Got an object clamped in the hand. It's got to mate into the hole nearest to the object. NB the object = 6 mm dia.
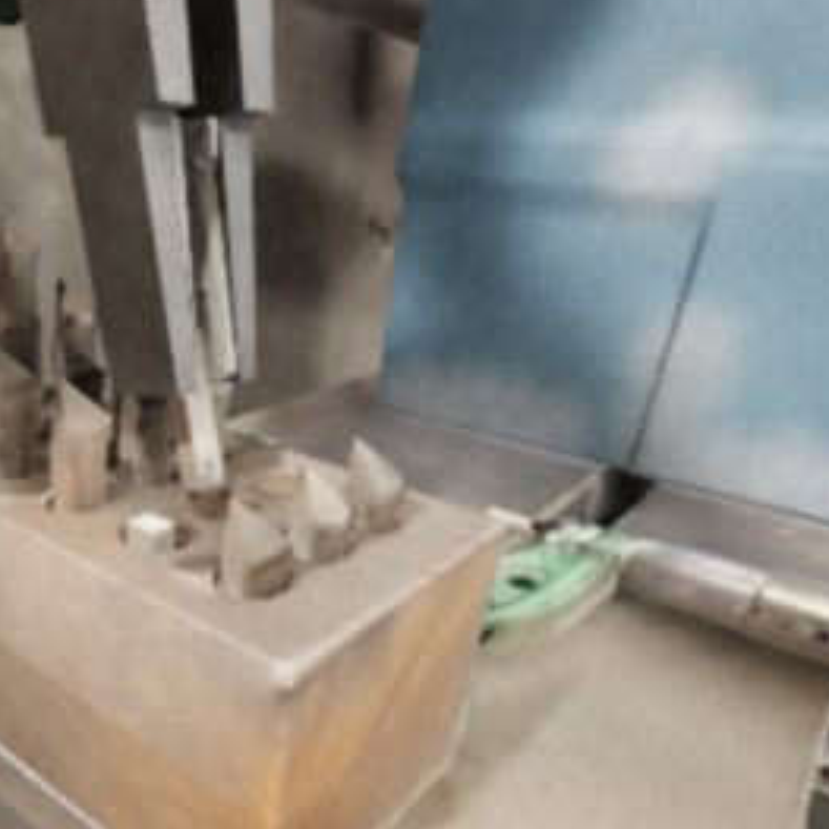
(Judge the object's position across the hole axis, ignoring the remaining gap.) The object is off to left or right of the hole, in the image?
Left

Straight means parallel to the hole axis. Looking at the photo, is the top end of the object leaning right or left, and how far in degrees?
Left, 12.3°

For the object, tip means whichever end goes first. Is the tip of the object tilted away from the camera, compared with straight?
No

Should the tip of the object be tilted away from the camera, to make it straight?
Yes
